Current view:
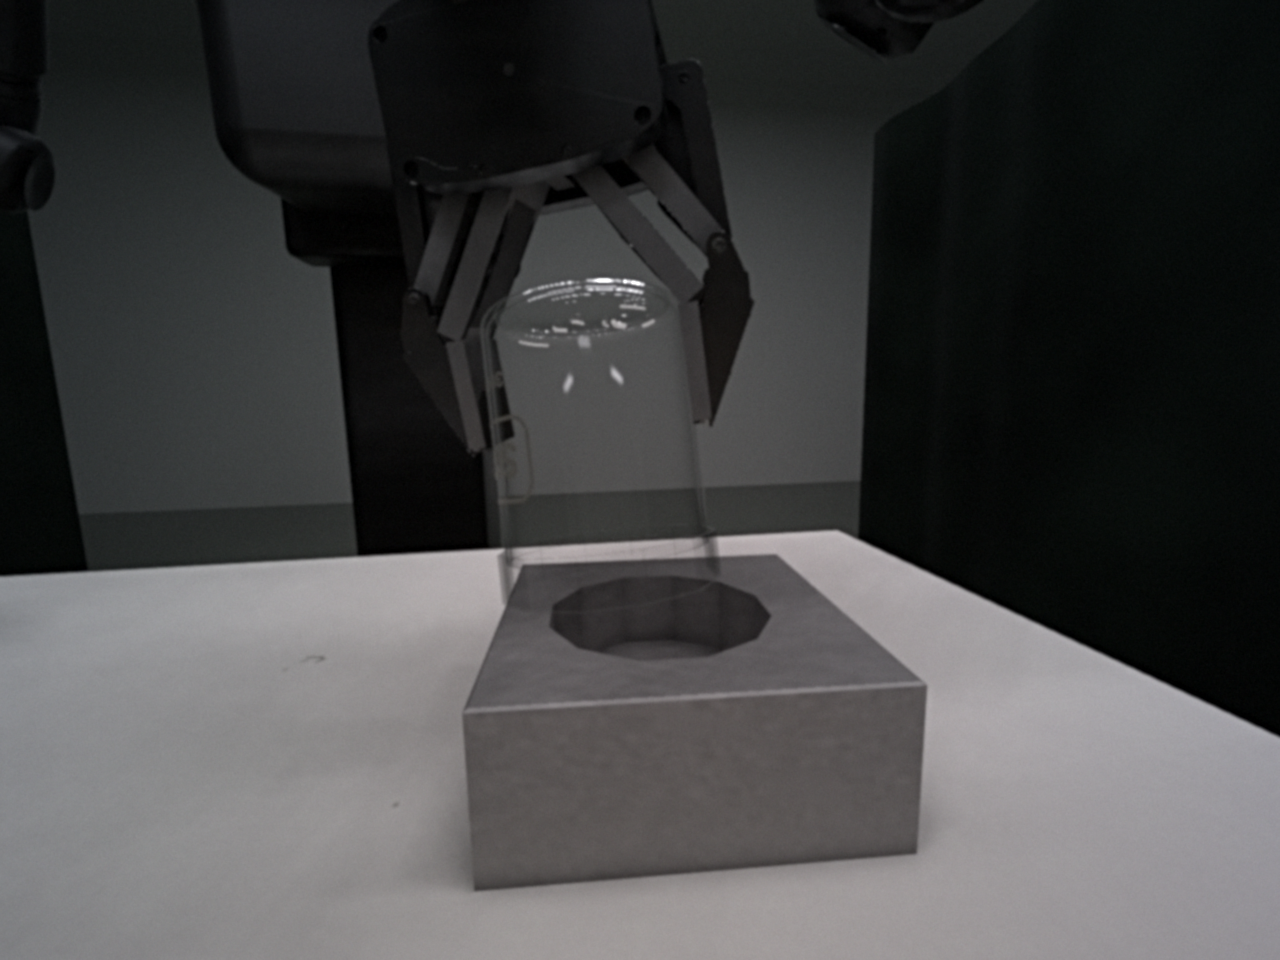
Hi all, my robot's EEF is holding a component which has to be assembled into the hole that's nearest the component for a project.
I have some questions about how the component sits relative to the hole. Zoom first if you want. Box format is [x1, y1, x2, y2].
[220, 280, 860, 920]
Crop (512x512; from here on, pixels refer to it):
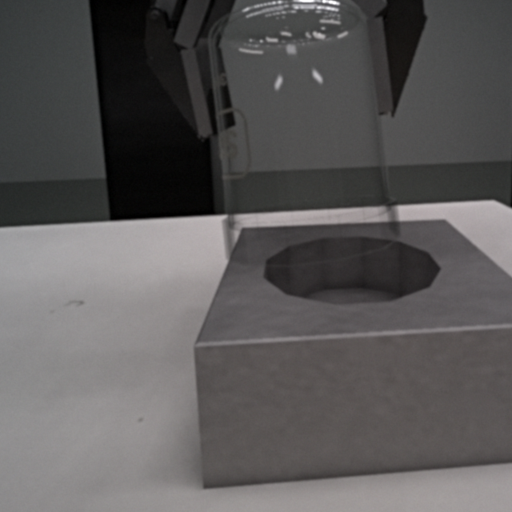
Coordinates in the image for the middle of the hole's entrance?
(350, 264)
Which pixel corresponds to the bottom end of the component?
(314, 244)
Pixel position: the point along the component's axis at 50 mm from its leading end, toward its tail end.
(302, 132)
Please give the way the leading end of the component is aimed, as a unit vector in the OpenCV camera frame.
[0.11, 0.99, 0.01]
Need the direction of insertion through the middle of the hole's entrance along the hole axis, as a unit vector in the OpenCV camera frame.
[0.02, 0.99, 0.15]
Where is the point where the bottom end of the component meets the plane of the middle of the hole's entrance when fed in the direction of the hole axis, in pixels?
(314, 262)
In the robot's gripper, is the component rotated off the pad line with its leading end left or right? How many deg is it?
0 deg
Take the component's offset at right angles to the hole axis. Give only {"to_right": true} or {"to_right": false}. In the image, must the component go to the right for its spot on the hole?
{"to_right": true}
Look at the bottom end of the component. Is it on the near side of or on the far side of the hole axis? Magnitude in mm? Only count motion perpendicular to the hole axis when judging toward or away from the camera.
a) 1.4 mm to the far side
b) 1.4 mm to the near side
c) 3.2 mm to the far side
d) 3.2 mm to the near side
c
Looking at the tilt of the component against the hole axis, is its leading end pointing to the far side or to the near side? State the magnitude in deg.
near side, 8 deg
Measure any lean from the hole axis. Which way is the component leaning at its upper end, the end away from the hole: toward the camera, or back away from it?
Back away from it
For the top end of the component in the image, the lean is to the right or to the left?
left
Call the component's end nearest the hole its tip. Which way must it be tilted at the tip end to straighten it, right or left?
left
